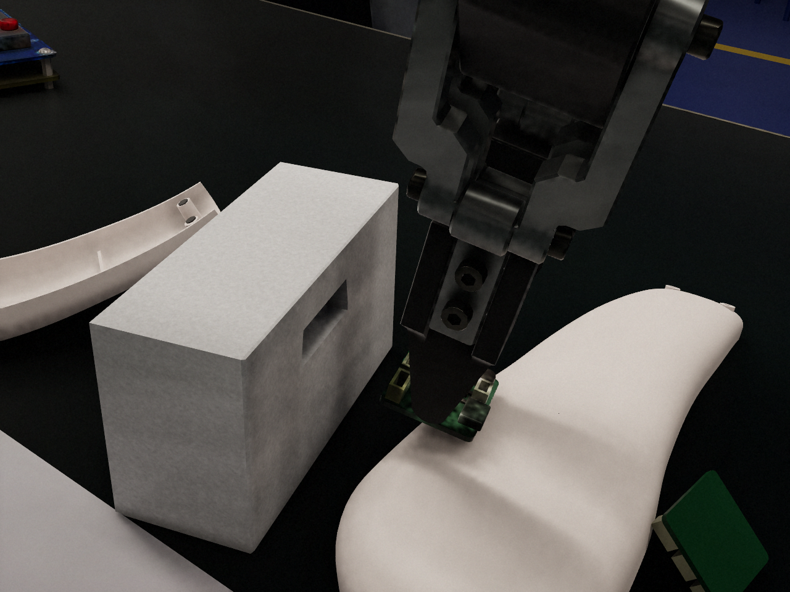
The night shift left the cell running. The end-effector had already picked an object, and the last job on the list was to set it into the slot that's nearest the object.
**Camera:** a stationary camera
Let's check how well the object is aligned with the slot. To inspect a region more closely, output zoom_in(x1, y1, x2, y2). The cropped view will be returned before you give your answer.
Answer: zoom_in(180, 170, 560, 550)
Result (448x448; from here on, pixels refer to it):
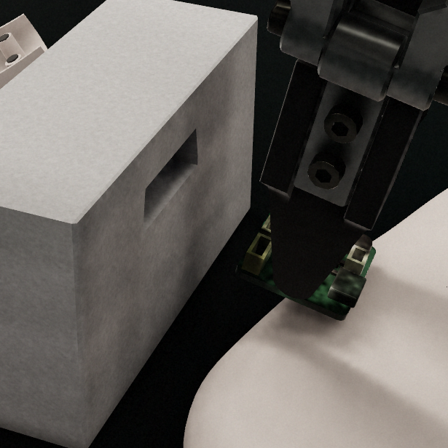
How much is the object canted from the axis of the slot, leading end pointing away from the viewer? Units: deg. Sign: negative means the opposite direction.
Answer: -8
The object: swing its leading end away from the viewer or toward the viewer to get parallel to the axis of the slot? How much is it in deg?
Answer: 8° away
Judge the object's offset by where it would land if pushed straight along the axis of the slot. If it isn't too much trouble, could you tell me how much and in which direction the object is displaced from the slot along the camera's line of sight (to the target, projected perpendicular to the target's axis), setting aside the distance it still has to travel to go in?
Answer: 3.8 mm toward the camera
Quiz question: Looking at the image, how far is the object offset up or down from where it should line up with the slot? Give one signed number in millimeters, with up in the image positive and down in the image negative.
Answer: -6.5 mm
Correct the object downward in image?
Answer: No
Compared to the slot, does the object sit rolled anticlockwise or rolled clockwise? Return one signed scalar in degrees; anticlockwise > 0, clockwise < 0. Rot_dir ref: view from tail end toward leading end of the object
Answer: 0
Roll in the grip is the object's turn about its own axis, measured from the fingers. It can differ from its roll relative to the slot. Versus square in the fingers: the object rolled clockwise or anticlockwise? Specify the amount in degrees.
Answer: 7° clockwise
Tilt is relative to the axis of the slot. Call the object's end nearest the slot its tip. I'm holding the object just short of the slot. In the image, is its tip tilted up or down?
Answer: Up
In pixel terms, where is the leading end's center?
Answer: [257, 230]
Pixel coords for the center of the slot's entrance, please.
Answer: [171, 177]
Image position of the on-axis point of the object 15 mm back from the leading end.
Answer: [326, 260]
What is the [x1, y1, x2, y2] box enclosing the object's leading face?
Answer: [234, 191, 278, 271]
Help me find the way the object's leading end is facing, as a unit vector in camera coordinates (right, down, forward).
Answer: [-0.91, -0.38, 0.15]
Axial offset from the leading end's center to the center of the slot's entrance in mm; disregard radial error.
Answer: 21.4 mm
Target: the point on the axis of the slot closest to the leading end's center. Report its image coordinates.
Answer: [269, 199]
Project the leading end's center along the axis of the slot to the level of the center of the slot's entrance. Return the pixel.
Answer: [158, 207]
